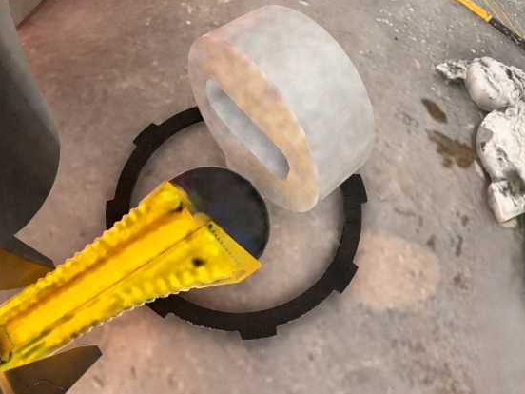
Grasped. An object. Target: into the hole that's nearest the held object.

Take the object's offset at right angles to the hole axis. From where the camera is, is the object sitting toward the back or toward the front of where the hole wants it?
back
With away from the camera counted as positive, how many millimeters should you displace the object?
-13.7 mm
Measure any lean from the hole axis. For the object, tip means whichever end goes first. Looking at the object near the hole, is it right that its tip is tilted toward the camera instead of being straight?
Yes
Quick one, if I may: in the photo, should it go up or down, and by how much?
Up, 20.4 mm
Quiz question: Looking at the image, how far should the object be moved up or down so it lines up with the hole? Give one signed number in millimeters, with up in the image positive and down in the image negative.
+20.4 mm
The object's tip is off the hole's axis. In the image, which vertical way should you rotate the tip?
Up
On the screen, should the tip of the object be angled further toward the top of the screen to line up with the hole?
Yes
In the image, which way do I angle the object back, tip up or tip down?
Tip up
